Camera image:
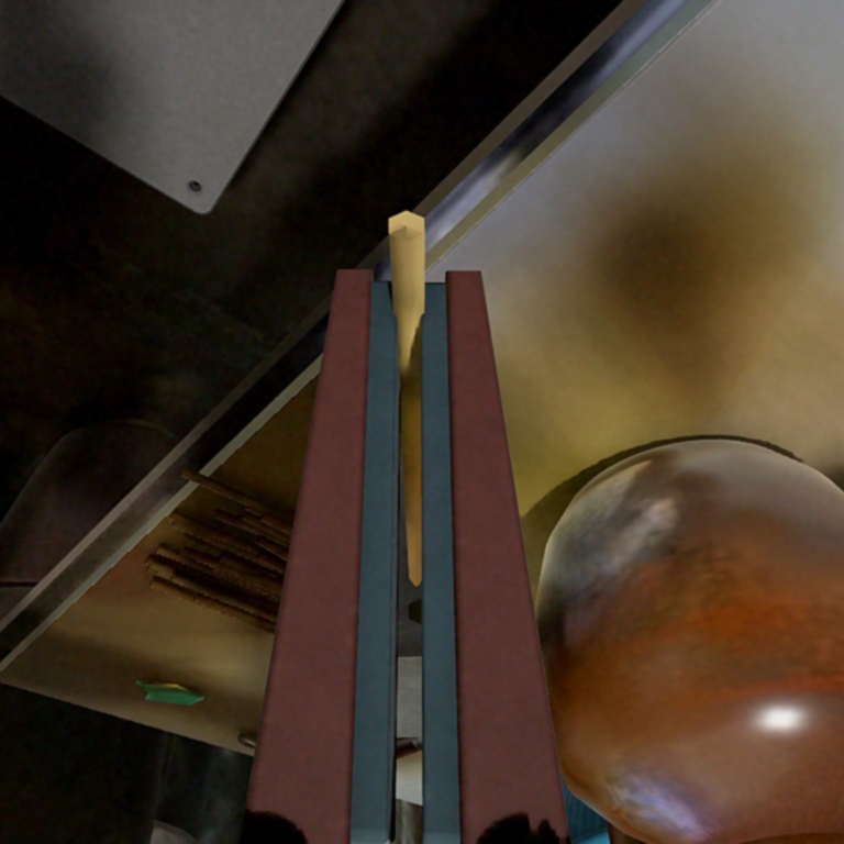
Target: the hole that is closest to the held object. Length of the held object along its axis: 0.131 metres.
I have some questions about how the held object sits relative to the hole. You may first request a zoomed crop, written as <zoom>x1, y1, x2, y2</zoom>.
<zoom>340, 490, 500, 650</zoom>
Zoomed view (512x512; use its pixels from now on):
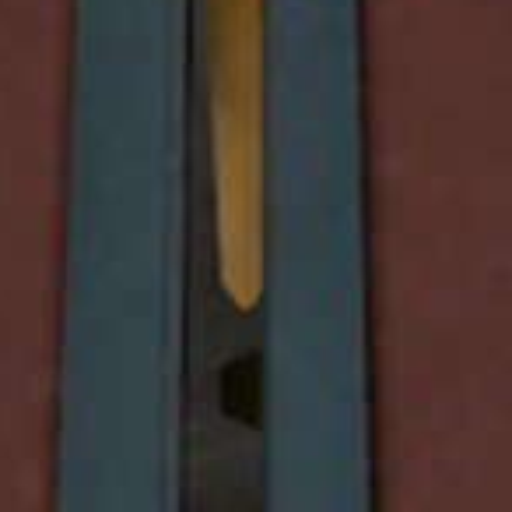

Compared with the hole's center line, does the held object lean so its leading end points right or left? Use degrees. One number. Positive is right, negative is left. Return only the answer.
0

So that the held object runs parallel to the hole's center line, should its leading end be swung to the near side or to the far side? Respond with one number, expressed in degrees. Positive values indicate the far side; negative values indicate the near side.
-16
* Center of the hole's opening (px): [269, 389]
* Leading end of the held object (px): [245, 300]
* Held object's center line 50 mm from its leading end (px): [240, 80]
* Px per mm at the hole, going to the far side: 10.4
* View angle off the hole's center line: 29°
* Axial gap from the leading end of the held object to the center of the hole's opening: 14.8 mm
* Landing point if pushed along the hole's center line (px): [243, 391]
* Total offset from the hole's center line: 2.2 mm
